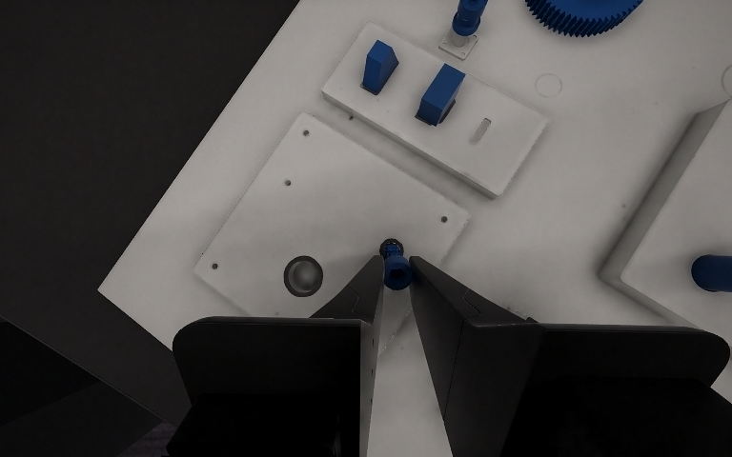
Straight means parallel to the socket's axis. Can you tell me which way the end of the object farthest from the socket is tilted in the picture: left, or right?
Right
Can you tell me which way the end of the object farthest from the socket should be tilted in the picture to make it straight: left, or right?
Left
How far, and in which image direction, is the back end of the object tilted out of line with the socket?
3° to the right
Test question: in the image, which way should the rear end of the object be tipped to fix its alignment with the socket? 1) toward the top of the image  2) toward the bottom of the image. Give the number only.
1
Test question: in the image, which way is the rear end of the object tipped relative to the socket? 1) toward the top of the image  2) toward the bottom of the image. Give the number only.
2
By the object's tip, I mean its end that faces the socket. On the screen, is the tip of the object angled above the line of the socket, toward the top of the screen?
Yes
